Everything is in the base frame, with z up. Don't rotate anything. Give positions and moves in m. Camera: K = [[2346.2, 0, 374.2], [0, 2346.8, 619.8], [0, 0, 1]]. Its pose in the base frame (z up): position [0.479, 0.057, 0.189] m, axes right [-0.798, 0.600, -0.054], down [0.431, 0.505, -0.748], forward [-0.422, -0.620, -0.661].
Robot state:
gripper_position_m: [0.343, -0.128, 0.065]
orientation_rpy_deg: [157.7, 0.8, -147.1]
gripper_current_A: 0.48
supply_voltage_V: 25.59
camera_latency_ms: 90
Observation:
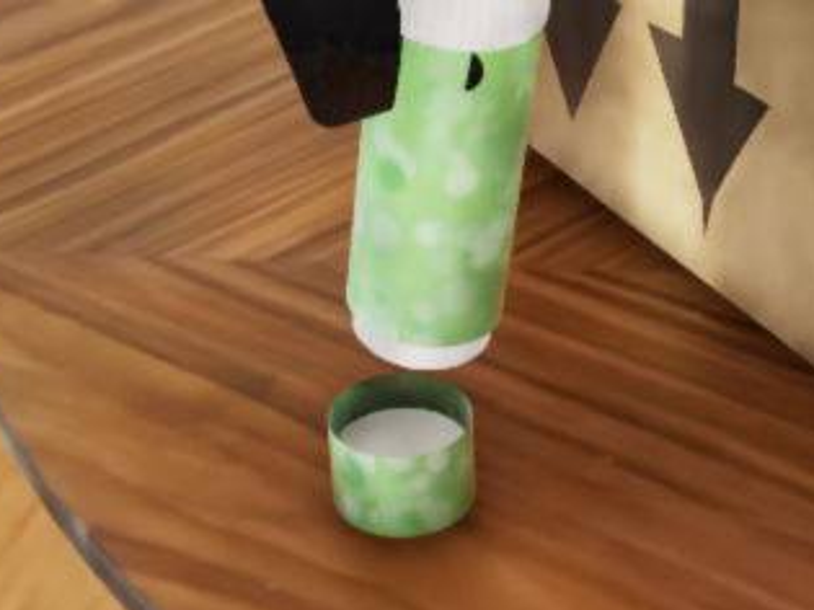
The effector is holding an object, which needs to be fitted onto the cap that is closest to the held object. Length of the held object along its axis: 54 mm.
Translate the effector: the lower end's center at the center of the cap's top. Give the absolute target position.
[0.341, -0.136, 0.043]

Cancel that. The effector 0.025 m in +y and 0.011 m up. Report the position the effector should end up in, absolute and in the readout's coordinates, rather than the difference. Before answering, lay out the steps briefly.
Now at [0.343, -0.128, 0.065]
Move by [0.000, 0.025, 0.011]
x: 0.343 + 0.000 = 0.343
y: -0.128 + 0.025 = -0.103
z: 0.065 + 0.011 = 0.076
=> [0.343, -0.103, 0.076]
